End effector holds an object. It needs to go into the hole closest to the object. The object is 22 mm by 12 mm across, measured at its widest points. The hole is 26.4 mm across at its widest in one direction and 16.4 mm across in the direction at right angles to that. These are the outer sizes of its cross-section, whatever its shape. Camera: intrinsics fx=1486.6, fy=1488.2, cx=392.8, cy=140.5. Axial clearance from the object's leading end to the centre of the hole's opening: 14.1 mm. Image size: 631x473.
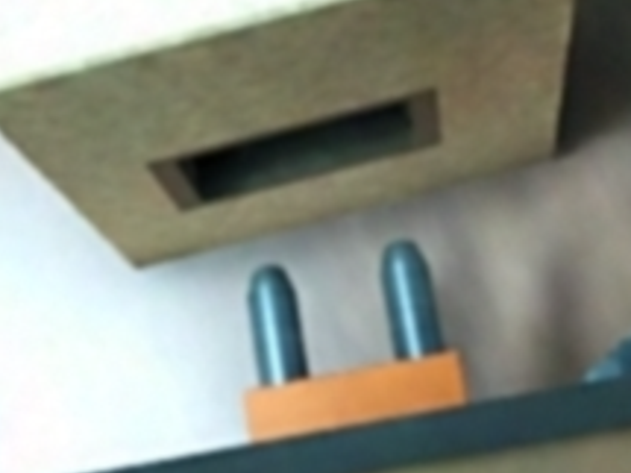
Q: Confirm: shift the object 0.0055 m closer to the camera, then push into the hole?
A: No. That move goes the wrong way. Tilt the object's rear end 4 degrees right and 4 degrees farther from the camera, pivoting on its leading end. Shift the object 0.0055 m farther from the camera. Then guide it straight in.

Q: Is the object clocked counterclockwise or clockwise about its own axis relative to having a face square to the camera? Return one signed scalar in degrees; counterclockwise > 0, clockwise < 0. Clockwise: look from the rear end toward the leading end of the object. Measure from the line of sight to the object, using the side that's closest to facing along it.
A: 3
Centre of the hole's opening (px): (301, 153)
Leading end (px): (333, 257)
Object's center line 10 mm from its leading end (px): (348, 346)
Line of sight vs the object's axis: 71 degrees
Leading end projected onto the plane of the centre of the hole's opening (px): (303, 136)
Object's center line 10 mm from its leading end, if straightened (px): (355, 346)
